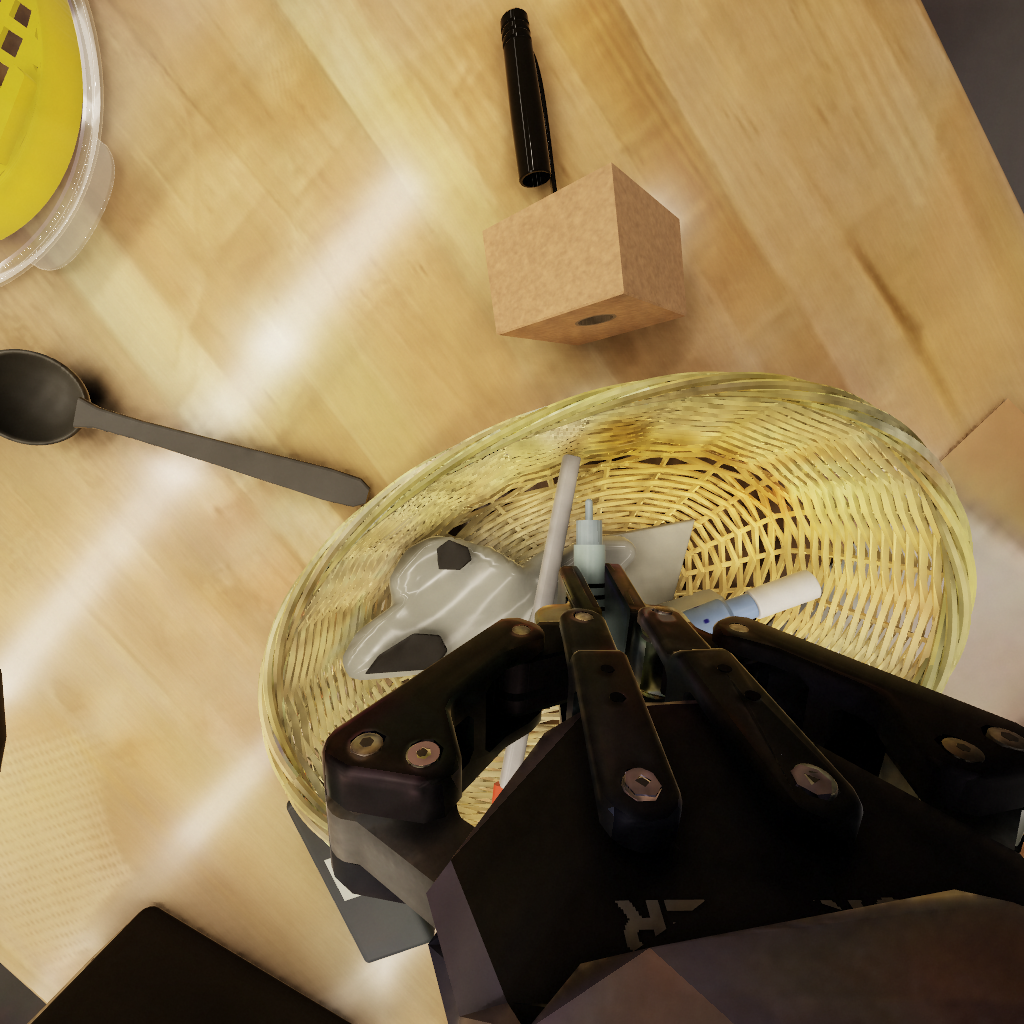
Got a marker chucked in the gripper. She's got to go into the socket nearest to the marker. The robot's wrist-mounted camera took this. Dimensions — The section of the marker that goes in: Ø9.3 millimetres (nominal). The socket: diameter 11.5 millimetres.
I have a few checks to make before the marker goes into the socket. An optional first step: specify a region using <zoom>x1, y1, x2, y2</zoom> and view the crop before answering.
<zoom>380, 260, 790, 670</zoom>
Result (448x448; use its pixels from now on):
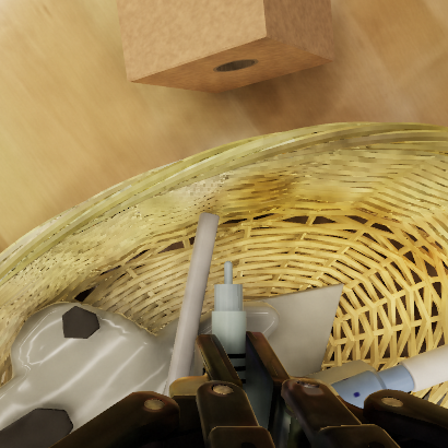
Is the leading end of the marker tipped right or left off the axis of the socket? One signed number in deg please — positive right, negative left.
+6
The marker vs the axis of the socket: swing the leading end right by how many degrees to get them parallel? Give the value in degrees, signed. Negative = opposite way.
-6
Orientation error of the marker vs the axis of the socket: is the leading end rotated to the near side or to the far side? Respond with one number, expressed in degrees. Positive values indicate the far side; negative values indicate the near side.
+15
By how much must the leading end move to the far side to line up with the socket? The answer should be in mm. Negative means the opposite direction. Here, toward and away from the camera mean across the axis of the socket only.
-4
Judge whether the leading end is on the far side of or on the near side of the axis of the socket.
far side
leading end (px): [228, 260]
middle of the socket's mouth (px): [235, 65]
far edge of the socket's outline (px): [235, 69]
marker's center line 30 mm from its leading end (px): [229, 351]
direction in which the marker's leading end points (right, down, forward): [0.00, -1.00, 0.08]
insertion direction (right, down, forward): [-0.14, -0.98, -0.16]
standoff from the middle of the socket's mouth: 60 mm
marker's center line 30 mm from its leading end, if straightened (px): [238, 346]
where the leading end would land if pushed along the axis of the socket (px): [206, 73]
